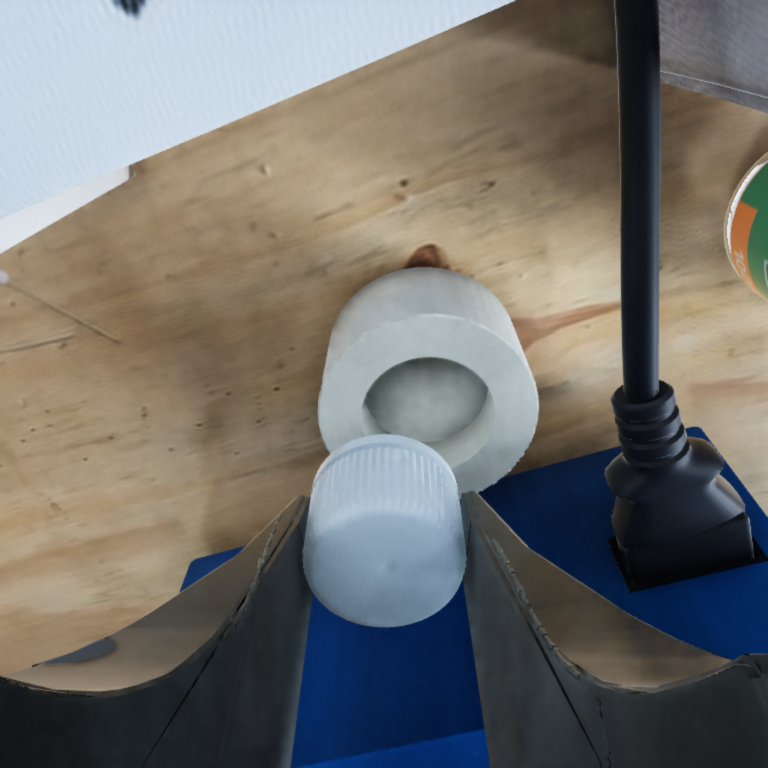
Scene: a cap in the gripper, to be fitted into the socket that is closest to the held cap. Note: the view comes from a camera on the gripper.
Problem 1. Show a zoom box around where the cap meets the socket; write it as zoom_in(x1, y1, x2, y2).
zoom_in(190, 320, 520, 650)
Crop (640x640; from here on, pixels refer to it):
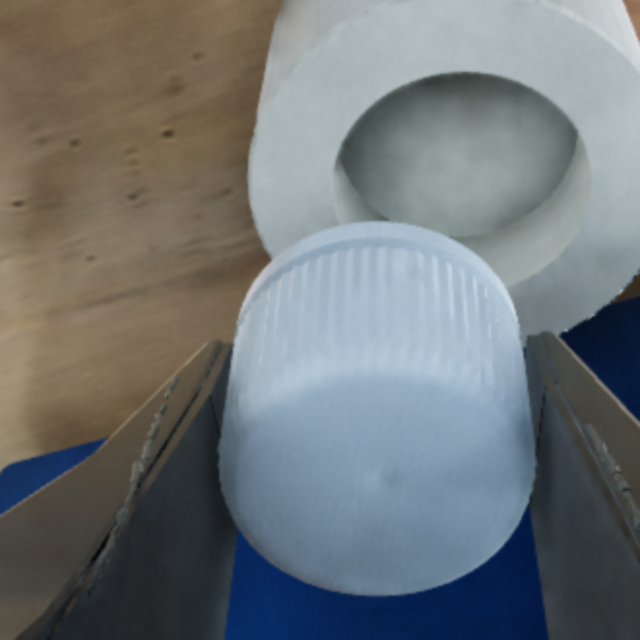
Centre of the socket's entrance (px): x=461, y=188
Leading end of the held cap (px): x=377, y=342
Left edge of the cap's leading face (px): x=237, y=346
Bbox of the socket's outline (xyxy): [331, 71, 591, 295]
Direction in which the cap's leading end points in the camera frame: [0.01, -0.45, 0.89]
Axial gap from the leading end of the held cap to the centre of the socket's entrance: 29 mm
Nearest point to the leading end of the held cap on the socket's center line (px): x=473, y=320
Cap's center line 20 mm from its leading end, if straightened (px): x=376, y=465

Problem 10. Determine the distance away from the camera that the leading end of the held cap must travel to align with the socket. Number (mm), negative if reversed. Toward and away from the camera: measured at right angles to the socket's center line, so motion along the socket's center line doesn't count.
-3

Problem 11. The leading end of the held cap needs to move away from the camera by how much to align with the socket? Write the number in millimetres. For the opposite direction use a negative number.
-3

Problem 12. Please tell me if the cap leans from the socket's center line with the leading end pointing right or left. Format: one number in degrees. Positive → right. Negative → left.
0

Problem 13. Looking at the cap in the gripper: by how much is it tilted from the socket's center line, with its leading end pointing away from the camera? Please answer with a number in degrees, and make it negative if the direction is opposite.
1
